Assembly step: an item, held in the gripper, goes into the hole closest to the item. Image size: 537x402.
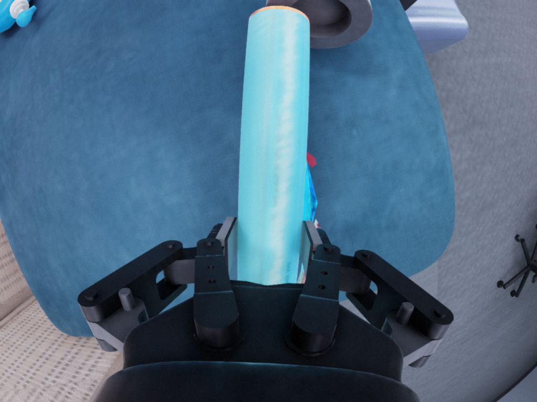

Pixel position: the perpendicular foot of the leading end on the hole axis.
(319, 24)
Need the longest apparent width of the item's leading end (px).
60 px
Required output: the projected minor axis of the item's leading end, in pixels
30 px
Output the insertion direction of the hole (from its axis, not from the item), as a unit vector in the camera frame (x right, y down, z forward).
[0.06, -1.00, 0.03]
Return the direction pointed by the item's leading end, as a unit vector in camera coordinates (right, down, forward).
[0.05, -0.98, -0.17]
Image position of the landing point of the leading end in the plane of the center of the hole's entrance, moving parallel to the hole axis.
(279, 15)
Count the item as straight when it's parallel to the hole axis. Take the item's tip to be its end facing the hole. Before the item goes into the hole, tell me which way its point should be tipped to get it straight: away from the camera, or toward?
Away
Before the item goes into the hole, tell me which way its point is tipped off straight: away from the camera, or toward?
Toward
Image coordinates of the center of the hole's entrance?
(319, 18)
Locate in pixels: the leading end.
(279, 21)
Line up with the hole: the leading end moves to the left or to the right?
right
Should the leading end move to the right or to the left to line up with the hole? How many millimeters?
right, 28.1 mm
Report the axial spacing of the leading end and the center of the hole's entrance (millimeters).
6.8 mm
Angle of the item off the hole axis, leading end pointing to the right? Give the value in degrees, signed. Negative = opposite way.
1
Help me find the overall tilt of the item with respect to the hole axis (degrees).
12°
